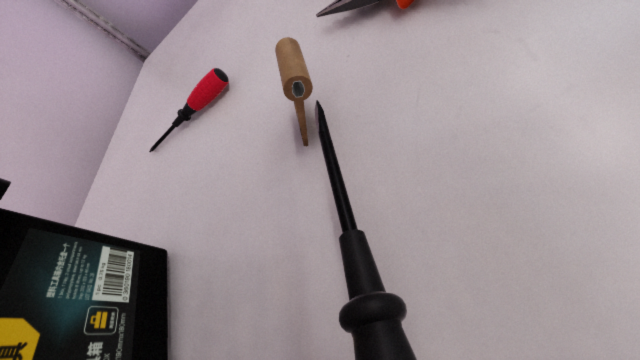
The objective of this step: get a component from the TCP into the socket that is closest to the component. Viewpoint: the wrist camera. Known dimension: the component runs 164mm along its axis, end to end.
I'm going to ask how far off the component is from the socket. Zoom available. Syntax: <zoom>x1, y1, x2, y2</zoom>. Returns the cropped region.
<zoom>220, 0, 390, 170</zoom>
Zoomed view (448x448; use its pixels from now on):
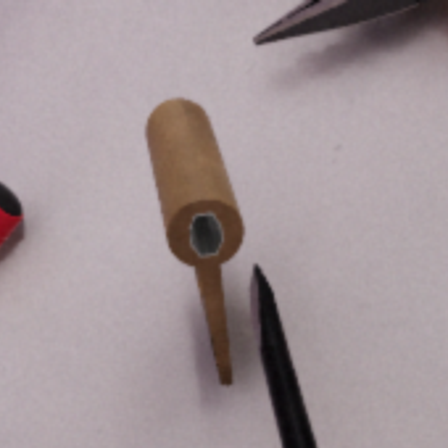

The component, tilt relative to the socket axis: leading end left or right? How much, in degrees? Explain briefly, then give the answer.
Leading end at (253, 276)
30 mm back along its center line: (285, 393)
If it were straight, that would be at (293, 402)
The difference has a component of 6.0 px left
At about 6.96 px/mm, that's 6.0 / 6.96 = 0.9 mm
Its back end leans asin(0.9 / 30) = 2° that way, so its leading end points right
So: 2° right

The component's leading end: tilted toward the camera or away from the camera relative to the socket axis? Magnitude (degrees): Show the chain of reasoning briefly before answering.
If it were straight, the component would be seen about 38° from end-on
It's seen about 34° from end-on
Its back end leans 38 - 34 = 4° toward the camera, so its leading end points away from the camera
So: 4° away

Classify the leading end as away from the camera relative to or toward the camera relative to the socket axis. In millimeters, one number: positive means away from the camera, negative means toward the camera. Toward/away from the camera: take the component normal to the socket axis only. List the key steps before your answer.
Leading end at (253, 276), socket at (206, 235)
Gap along the axis ≈ 27.3 mm
Pushed straight in, it lands at (226, 191)
Its miss has a component of 35.9 px toward the camera
Scale that way ≈ 4.52 px/mm
Offset = 35.9 / 4.52 = 7.9 mm
So: -7.9

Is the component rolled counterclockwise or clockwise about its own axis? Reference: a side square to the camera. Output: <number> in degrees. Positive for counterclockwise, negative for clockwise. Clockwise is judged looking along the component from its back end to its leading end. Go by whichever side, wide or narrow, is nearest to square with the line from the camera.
-24

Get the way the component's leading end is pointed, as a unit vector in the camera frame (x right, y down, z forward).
[-0.16, -0.74, 0.65]
